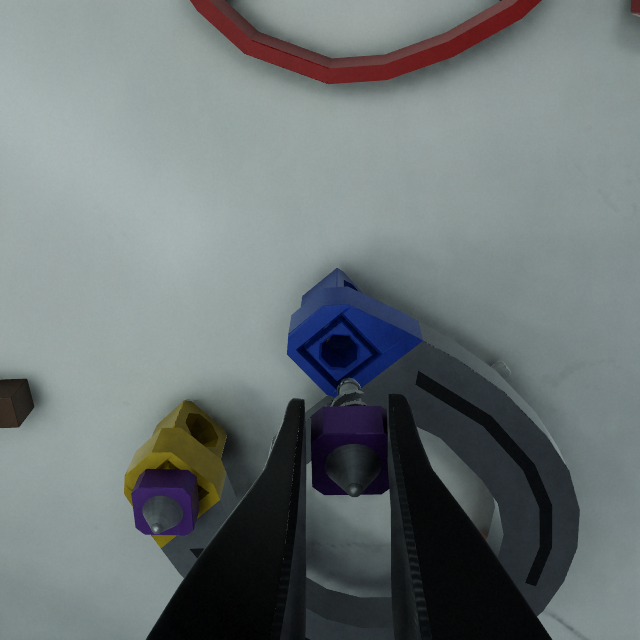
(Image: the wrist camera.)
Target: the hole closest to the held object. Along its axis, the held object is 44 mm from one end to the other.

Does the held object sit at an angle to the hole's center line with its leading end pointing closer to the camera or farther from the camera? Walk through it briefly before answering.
If it were straight, the held object would be seen about 29° from end-on
It's seen about 37° from end-on
Its tail end leans 37 - 29 = 8° farther from the camera, so its leading end points closer to the camera
Answer: Closer
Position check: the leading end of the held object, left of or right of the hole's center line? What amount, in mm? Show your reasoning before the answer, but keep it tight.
Leading end at [348, 384], hole at [339, 352]
Gap along the axis ≈ 26.1 mm
Pushed straight in, it lands at [347, 345]
Its miss has a component of 8.3 px right
Scale that way ≈ 3.04 px/mm
Offset = 8.3 / 3.04 = 2.7 mm
Answer: 2.7 mm right
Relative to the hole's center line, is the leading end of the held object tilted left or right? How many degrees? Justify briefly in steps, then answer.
Leading end at [348, 384]
30 mm back along its center line: [352, 454]
If it were straight, that would be at [349, 442]
The difference has a component of 3.2 px right
At about 3.91 px/mm, that's 3.2 / 3.91 = 0.8 mm
Its tail end leans asin(0.8 / 30) = 2° that way, so its leading end points left
Answer: 2° left
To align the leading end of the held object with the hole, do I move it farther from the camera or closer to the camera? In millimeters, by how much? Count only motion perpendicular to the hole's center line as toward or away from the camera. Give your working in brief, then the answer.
Leading end at [348, 384], hole at [339, 352]
Gap along the axis ≈ 26.1 mm
Pushed straight in, it lands at [347, 345]
Its miss has a component of 7.3 px closer to the camera
Scale that way ≈ 2.73 px/mm
Offset = 7.3 / 2.73 = 2.7 mm
Answer: 2.7 mm farther
